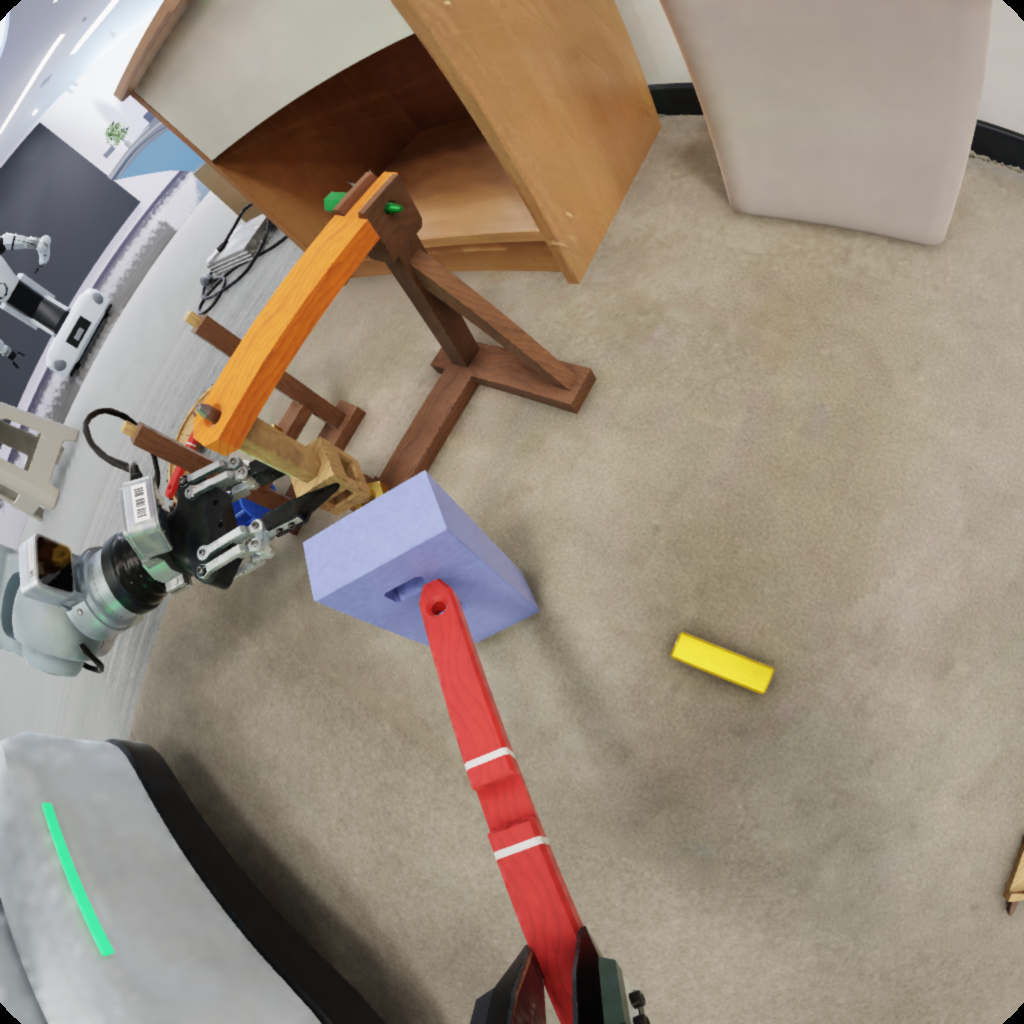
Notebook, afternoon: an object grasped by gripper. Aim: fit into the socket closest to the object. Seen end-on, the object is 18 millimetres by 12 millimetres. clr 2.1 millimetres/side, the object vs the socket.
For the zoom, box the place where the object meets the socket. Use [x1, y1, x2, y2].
[380, 520, 570, 710]
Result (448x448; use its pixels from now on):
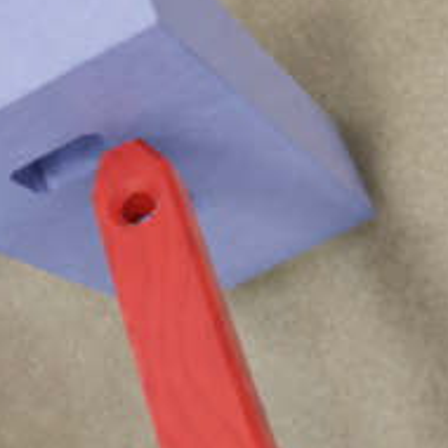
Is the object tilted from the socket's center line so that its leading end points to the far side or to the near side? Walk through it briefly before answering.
If it were straight, the object would be seen about 65° from end-on
It's seen about 49° from end-on
Its rear end leans 65 - 49 = 16° to the near side, so its leading end points to the far side
=> far side
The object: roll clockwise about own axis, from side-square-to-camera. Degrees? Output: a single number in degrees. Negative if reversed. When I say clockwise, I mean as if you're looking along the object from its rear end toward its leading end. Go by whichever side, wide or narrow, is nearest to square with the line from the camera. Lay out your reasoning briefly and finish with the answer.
Across its leading end, its midline runs from (107, 167) to (150, 146)
Square to the camera, that would run from (105, 163) to (152, 150)
So it's rolled about 14° counterclockwise
=> -14
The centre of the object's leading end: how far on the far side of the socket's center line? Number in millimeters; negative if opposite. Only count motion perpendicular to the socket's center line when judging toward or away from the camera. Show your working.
Leading end at (128, 157), socket at (66, 164)
Gap along the axis ≈ 4.0 mm
Pushed straight in, it lands at (123, 140)
Its miss has a component of 4.3 px to the near side
Scale that way ≈ 2.05 px/mm
Offset = 4.3 / 2.05 = 2.1 mm
=> -2.1
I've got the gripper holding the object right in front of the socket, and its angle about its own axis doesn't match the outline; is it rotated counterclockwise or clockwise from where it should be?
It's rotated 7° clockwise from where it should be.
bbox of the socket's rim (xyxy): [4, 130, 126, 195]
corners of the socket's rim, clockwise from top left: (4, 176), (91, 130), (126, 152), (42, 195)
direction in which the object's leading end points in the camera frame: [-0.32, -0.61, 0.72]
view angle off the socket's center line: 64°
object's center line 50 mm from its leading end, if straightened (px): (208, 374)
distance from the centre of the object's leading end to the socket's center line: 13.3 mm
